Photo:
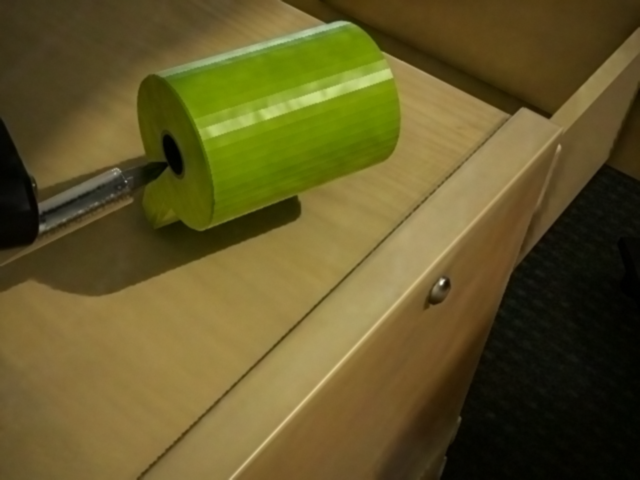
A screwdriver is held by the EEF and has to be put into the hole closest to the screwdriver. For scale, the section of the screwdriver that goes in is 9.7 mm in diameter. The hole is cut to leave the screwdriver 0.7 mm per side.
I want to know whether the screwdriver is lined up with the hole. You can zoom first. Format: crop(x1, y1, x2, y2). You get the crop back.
crop(60, 80, 220, 240)
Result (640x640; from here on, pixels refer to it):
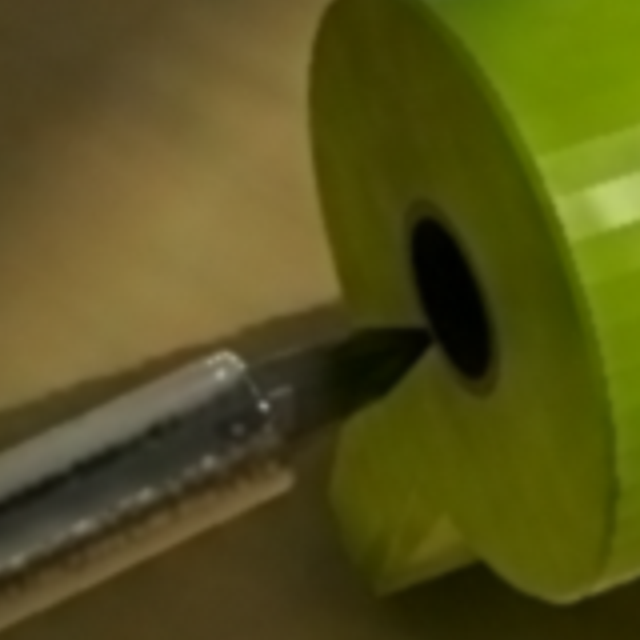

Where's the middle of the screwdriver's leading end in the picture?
(429, 335)

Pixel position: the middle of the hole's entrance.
(450, 298)

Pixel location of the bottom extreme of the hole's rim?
(479, 379)

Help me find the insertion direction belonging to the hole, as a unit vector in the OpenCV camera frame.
[0.83, -0.34, 0.45]

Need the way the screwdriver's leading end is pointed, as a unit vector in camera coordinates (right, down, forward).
[0.82, -0.45, 0.35]

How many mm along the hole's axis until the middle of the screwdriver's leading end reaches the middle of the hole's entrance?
2 mm

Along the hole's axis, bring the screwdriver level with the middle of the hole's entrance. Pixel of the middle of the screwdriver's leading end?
(453, 327)

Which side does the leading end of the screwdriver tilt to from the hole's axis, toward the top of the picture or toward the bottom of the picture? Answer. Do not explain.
Up

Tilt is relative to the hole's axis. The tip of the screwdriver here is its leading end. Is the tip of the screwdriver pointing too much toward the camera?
Yes

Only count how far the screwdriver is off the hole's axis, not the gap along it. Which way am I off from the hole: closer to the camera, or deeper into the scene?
Deeper into the scene.

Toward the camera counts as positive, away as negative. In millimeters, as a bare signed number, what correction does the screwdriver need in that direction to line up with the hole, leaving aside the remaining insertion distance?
1
